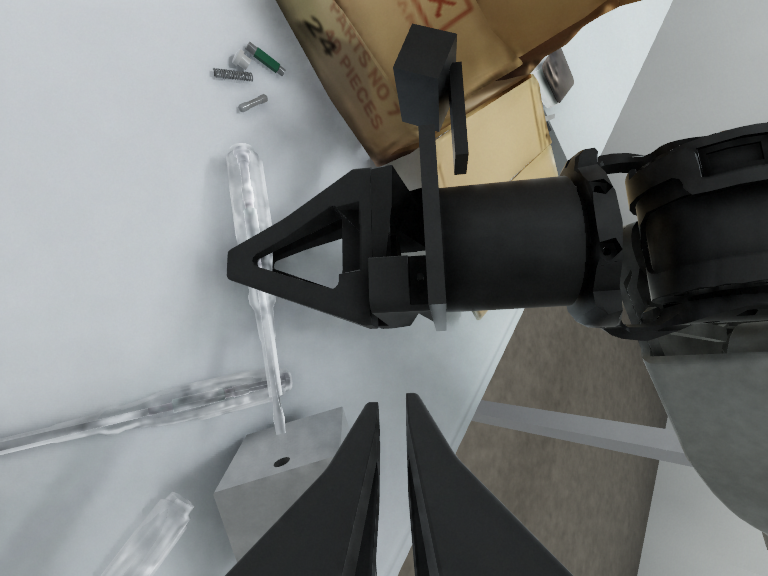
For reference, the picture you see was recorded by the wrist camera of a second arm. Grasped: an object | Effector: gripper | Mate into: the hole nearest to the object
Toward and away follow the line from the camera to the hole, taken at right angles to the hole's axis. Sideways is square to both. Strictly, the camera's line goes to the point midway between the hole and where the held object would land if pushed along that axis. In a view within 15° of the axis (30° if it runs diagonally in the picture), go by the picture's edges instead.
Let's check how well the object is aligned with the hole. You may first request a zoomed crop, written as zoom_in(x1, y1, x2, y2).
zoom_in(200, 340, 350, 490)
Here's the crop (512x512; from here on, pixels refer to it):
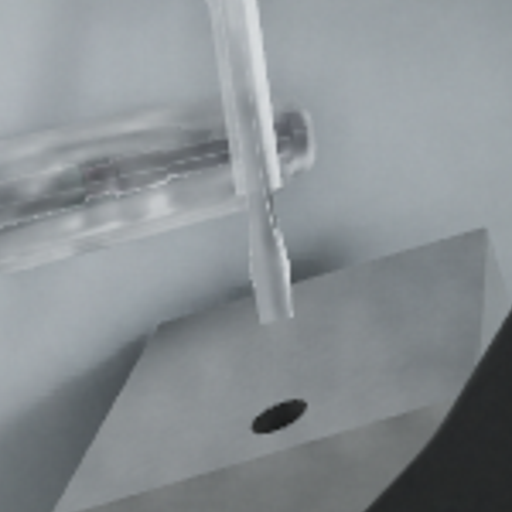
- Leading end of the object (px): x=276, y=320
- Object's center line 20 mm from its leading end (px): x=255, y=167
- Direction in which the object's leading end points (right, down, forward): [0.20, 0.95, -0.22]
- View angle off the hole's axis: 65°
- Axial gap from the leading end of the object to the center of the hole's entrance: 1.0 cm
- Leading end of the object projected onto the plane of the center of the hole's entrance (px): x=298, y=387
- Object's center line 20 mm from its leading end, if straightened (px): x=231, y=179
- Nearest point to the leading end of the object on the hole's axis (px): x=256, y=347
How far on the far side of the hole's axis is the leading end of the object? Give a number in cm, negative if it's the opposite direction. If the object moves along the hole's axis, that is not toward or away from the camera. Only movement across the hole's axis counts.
0.6
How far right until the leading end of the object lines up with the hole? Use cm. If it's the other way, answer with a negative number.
-0.3
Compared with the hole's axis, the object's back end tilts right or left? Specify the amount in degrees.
10° right
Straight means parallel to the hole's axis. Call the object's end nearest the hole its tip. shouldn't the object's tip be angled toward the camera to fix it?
no
